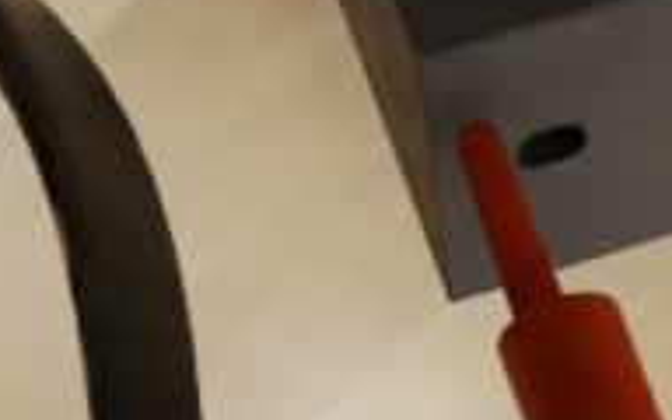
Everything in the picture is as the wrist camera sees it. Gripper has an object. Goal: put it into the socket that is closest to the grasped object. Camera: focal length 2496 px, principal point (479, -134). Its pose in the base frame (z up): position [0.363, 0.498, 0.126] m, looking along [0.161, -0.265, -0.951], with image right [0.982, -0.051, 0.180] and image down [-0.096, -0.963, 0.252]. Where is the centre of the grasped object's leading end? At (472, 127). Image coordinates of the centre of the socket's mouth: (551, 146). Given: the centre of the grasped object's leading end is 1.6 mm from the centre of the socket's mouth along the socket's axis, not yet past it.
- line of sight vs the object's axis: 55 degrees
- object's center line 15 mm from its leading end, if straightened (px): (532, 278)

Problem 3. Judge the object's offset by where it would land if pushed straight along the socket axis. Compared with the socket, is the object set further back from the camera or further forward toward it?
Further forward

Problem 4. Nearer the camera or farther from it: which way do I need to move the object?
Farther from it.
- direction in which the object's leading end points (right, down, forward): [-0.29, -0.71, 0.65]

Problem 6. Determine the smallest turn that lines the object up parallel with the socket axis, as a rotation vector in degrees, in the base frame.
[0, 1, 1]

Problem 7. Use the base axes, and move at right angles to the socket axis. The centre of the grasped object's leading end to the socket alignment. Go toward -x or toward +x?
+x
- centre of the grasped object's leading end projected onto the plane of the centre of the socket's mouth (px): (466, 111)
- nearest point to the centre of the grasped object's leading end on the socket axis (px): (558, 161)

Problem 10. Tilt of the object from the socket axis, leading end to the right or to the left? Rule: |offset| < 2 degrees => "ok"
ok

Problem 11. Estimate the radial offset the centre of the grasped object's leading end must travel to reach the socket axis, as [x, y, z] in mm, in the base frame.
[7.8, -5.7, -4.7]
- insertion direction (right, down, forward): [-0.31, -0.70, 0.64]
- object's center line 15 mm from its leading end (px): (529, 280)
